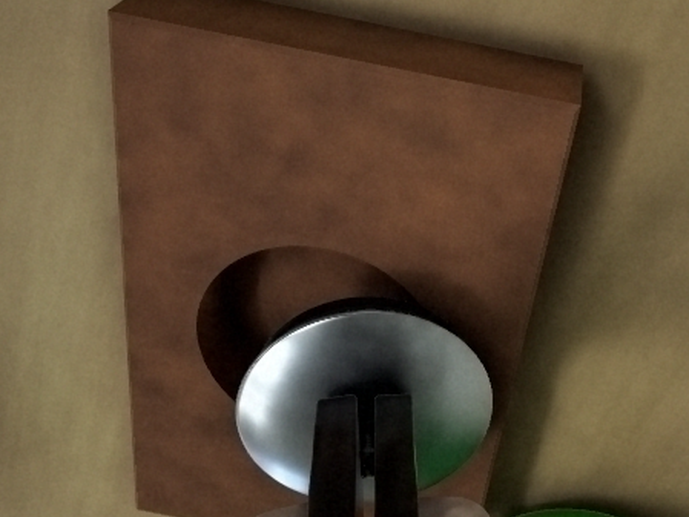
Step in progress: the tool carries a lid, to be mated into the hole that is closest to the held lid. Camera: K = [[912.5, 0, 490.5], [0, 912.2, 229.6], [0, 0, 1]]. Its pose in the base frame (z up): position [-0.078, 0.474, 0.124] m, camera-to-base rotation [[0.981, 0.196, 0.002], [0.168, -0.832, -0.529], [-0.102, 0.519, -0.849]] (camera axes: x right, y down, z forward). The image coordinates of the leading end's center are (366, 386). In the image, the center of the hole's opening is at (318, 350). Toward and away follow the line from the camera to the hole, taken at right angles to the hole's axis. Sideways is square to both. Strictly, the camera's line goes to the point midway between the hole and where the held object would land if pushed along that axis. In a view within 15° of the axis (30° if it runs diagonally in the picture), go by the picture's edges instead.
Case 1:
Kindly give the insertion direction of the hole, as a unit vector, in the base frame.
[0.00, 0.00, -1.00]
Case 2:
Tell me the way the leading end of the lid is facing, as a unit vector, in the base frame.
[-0.23, -0.03, -0.97]
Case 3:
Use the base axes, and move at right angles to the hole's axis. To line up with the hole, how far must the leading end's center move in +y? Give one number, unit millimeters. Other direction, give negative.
2.2
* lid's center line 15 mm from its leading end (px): (367, 437)
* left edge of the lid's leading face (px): (254, 364)
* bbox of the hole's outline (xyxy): [196, 245, 440, 441]
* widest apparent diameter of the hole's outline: 250 px
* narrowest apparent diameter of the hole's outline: 187 px
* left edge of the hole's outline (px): (198, 308)
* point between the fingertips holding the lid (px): (367, 437)
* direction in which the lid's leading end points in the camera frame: [-0.13, -0.52, 0.84]
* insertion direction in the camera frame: [0.10, -0.52, 0.85]
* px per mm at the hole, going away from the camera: 3.6
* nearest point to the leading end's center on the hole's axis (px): (311, 367)
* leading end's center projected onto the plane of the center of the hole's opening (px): (371, 369)
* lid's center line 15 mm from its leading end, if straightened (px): (349, 437)
